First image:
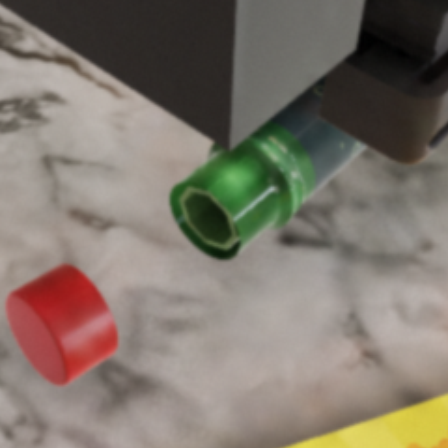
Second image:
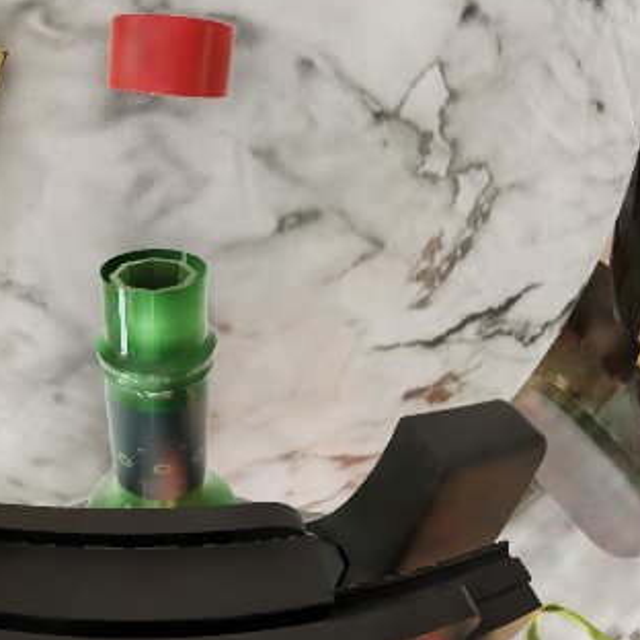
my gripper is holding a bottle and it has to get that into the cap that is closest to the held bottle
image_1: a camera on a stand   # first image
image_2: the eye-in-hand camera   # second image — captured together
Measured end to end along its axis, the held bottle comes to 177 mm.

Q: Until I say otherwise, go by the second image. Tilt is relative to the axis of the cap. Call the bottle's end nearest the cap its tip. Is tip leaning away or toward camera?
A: away
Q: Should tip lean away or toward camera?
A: toward
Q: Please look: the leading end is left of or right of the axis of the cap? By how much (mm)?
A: 0.3 mm right
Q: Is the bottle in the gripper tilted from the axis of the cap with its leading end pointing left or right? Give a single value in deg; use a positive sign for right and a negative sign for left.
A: -7
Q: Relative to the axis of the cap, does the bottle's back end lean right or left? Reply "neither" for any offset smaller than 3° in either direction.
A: Right
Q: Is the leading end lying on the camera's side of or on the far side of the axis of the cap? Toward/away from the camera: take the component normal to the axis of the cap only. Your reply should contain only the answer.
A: Camera's side
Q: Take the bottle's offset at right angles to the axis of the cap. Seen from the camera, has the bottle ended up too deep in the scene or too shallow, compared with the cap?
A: Too shallow
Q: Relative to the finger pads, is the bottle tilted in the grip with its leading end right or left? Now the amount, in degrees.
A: 1° left
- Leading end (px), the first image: (204, 221)
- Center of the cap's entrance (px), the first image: (85, 309)
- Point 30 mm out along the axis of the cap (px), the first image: (184, 249)
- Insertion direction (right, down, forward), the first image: [-0.74, 0.43, -0.52]
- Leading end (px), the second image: (153, 268)
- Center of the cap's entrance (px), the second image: (167, 89)
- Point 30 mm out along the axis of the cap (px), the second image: (155, 232)
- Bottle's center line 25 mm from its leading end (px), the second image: (157, 367)
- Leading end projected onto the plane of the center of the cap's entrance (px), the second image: (169, 92)
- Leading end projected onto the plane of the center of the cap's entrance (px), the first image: (85, 292)
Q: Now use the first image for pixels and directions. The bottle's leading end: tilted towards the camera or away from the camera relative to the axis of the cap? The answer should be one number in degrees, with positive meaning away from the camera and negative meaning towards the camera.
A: 0
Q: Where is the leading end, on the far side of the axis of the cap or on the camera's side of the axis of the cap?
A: Camera's side
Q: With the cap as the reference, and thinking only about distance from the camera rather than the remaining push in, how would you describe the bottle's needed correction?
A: Further from the camera
